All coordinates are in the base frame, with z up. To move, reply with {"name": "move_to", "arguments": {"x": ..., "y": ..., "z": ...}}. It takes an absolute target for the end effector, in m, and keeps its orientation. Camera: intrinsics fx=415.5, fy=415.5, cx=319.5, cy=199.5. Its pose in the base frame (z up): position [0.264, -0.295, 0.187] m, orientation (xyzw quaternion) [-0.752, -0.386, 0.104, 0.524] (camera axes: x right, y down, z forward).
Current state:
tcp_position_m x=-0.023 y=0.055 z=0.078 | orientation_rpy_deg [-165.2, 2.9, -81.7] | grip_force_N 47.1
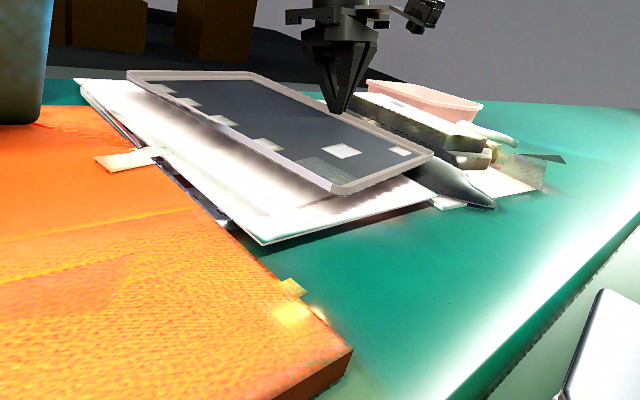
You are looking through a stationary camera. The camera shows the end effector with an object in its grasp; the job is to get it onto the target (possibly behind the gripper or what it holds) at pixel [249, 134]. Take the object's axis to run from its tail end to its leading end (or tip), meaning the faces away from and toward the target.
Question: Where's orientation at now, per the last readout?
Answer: [-165.2, 2.9, -81.7]
